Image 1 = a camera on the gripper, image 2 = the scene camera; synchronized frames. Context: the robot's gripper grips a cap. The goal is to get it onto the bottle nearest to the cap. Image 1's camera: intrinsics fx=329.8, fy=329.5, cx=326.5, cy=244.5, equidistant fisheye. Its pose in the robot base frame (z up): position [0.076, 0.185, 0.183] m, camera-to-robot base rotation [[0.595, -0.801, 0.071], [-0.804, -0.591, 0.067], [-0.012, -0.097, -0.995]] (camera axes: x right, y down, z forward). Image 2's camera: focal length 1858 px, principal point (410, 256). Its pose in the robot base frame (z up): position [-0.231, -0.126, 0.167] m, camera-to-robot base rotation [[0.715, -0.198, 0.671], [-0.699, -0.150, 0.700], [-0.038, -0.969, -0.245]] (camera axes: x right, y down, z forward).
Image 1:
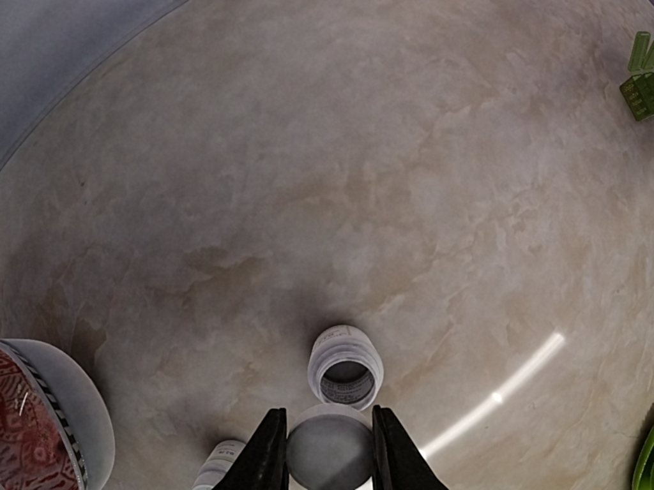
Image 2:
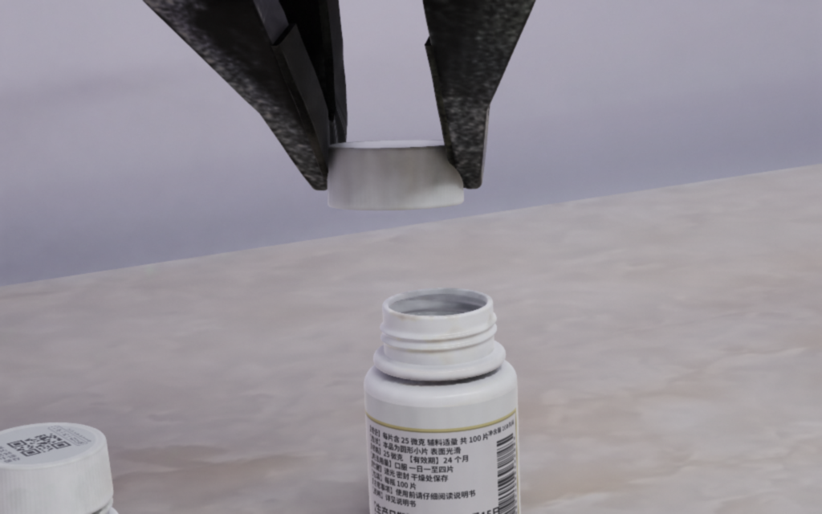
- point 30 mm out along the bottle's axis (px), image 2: (432, 167)
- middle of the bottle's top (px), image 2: (437, 301)
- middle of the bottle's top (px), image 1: (347, 386)
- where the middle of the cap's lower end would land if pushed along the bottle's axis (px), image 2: (400, 316)
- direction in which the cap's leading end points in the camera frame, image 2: [0.03, 0.99, 0.12]
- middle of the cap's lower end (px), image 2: (395, 203)
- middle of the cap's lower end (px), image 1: (331, 442)
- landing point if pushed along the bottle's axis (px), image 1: (331, 413)

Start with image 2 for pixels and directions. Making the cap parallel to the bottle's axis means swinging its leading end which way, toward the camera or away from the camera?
away

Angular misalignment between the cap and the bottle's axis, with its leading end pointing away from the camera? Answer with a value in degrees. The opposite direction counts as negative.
-7

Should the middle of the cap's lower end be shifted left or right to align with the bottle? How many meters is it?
right, 0.0082 m

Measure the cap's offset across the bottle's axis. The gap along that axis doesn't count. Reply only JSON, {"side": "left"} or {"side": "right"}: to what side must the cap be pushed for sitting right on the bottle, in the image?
{"side": "right"}

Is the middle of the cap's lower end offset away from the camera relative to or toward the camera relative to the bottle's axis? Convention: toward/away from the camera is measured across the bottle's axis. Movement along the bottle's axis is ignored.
toward

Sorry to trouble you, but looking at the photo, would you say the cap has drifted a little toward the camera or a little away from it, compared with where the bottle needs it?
toward
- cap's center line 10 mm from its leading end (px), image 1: (331, 453)
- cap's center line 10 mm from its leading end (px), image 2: (394, 156)
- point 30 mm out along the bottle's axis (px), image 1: (352, 417)
